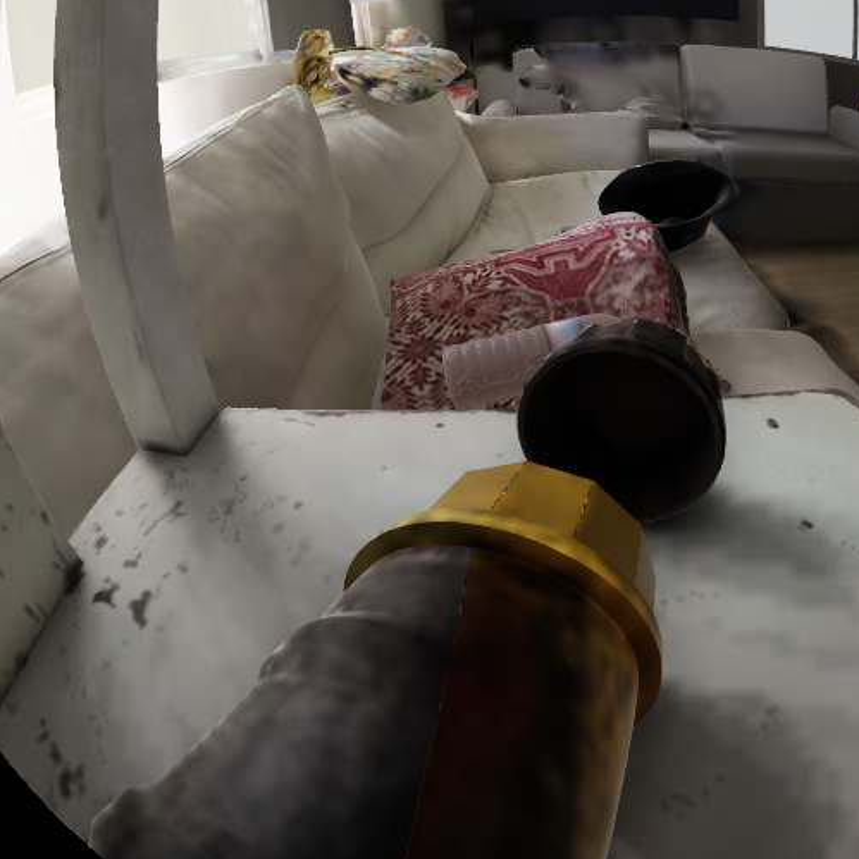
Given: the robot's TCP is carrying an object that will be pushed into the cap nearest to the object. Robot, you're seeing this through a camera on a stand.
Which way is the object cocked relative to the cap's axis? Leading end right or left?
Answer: Left
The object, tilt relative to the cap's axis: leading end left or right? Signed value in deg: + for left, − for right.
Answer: 2
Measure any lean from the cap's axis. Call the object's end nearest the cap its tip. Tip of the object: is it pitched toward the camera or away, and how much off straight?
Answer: Away, 15°
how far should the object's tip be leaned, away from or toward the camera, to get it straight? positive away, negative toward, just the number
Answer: -15°
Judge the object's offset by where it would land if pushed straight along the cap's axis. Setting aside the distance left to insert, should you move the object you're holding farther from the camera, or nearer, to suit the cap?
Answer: Nearer
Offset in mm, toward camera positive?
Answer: -8.9 mm
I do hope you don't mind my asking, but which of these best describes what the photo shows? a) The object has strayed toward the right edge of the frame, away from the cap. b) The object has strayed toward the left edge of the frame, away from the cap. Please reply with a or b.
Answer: b
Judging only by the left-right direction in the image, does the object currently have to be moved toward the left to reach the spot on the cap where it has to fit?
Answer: No
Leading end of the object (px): (533, 569)
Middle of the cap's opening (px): (615, 442)
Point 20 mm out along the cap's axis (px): (593, 494)
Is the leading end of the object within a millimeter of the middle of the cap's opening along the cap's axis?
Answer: No
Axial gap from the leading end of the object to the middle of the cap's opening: 37.2 mm
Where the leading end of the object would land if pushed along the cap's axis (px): (587, 462)
